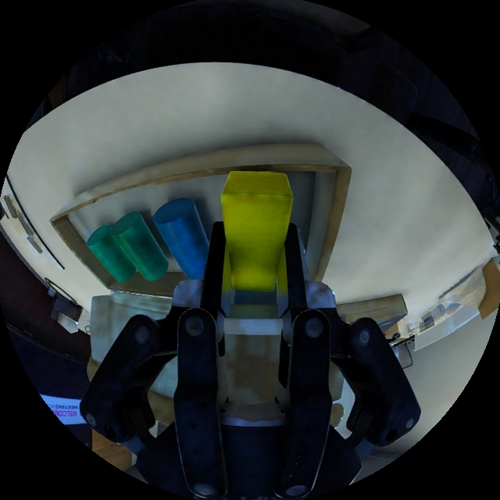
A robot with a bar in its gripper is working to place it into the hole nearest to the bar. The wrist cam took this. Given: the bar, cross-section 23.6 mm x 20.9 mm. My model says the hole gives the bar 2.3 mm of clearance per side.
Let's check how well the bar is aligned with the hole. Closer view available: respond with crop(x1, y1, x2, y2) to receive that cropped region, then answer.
crop(160, 170, 340, 350)
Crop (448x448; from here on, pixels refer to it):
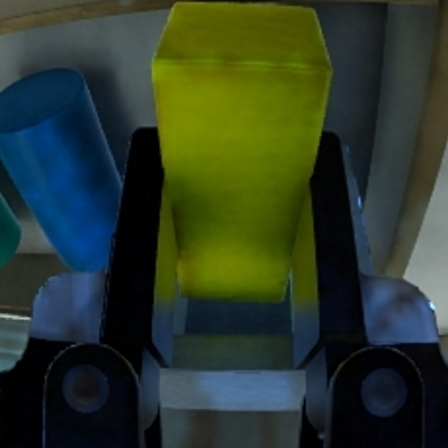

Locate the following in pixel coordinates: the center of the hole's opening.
(233, 286)

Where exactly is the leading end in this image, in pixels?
(233, 264)

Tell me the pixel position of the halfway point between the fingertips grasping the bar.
(236, 158)

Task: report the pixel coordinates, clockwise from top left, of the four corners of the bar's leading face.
(188, 228), (281, 232), (283, 304), (179, 299)

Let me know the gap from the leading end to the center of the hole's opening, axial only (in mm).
1 mm

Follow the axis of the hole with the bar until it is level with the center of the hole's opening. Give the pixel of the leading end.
(233, 268)

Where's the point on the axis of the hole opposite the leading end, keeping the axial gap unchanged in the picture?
(232, 282)

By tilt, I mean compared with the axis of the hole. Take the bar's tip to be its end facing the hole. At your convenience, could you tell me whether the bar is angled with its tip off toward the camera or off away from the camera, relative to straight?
Away

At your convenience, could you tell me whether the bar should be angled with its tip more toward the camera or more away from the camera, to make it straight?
Toward

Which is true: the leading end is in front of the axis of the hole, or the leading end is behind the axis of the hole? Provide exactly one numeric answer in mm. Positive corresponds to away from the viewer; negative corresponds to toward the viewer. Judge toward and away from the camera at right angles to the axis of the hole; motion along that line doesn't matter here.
+5

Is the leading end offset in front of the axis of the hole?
no

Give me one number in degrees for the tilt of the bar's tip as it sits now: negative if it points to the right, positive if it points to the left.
+6°

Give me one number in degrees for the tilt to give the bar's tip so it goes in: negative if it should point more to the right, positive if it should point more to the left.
-6°

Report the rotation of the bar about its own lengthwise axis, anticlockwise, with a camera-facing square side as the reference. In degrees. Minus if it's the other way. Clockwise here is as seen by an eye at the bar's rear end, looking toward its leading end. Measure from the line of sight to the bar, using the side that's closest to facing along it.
0

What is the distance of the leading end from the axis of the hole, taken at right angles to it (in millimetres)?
5 mm
